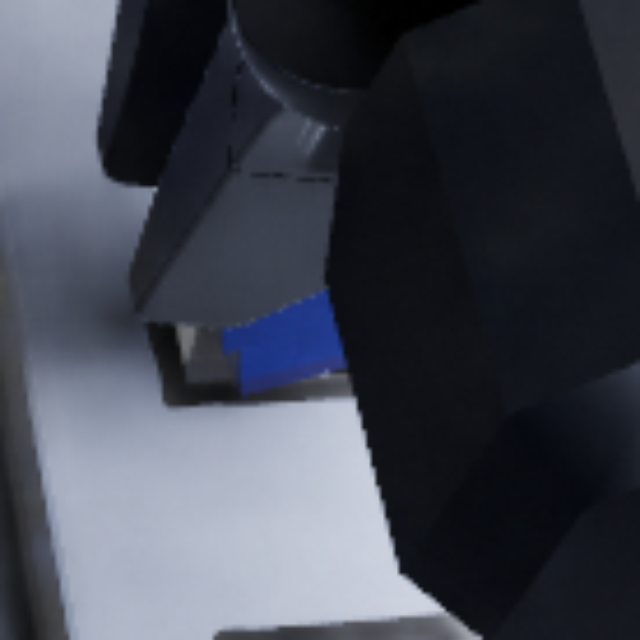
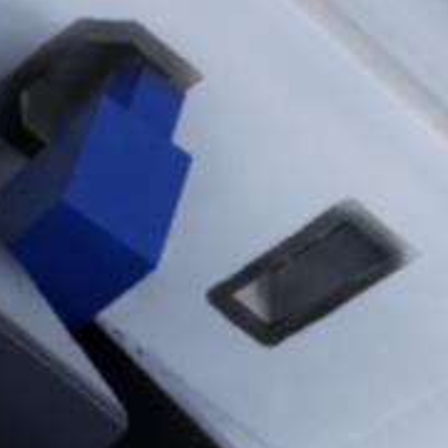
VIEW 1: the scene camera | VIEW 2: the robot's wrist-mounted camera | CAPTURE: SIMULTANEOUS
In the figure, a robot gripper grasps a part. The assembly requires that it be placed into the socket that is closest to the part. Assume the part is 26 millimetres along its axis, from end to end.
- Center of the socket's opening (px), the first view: (275, 331)
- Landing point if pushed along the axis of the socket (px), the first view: (307, 357)
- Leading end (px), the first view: (312, 339)
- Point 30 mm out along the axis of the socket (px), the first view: (332, 140)
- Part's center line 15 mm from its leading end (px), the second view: (81, 204)
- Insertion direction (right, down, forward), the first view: [-0.18, 0.63, 0.76]

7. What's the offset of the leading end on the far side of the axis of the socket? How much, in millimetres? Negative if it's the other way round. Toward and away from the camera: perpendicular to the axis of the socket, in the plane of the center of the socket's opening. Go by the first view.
-1.7
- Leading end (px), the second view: (115, 113)
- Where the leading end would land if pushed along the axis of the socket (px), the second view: (117, 98)
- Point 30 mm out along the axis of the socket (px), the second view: (52, 270)
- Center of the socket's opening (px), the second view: (84, 94)

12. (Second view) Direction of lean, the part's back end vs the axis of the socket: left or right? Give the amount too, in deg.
7.8° left
